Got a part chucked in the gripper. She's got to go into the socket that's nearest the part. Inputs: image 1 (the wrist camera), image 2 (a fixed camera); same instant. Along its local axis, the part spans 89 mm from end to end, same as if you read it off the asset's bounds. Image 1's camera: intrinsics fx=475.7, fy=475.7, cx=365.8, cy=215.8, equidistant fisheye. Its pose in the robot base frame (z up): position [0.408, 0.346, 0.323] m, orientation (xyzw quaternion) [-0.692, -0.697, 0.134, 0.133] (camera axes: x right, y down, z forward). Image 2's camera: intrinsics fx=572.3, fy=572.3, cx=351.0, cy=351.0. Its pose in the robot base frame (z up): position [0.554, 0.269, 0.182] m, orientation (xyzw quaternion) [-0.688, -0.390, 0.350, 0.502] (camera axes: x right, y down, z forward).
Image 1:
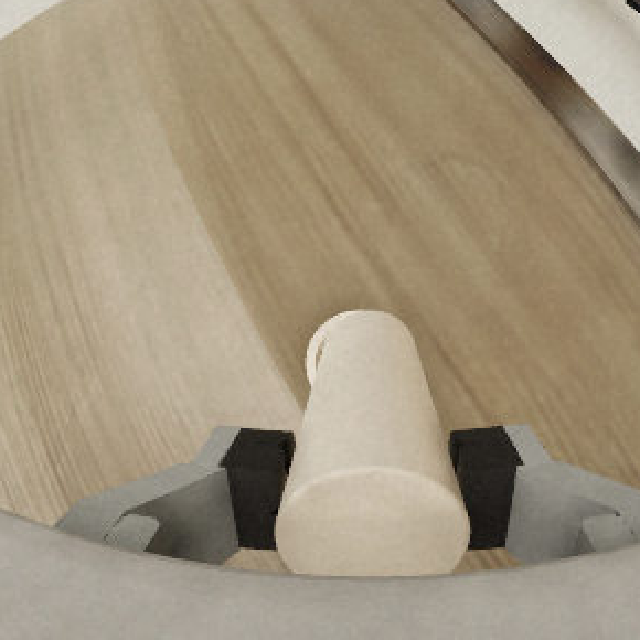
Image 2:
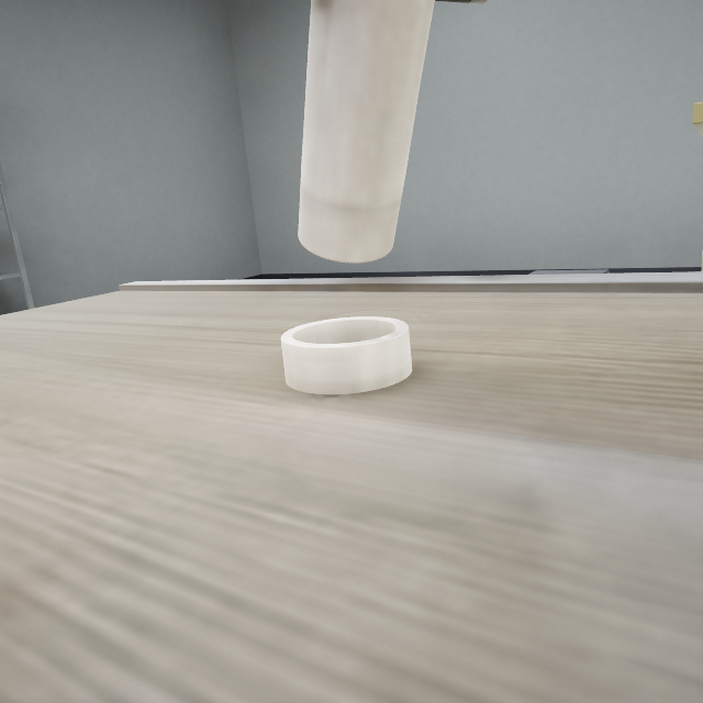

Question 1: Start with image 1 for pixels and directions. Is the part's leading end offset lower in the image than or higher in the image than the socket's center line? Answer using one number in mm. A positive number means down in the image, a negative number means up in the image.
-0.8
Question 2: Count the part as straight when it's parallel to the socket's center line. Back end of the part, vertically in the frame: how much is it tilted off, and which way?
25°, down
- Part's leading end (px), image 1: (369, 353)
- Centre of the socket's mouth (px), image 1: (359, 362)
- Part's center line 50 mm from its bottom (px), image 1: (369, 429)
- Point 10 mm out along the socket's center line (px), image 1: (358, 360)
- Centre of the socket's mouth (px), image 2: (344, 330)
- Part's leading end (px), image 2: (345, 240)
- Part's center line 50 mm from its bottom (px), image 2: (365, 61)
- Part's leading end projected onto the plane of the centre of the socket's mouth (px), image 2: (353, 328)
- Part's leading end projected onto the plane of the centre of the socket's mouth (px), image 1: (368, 360)
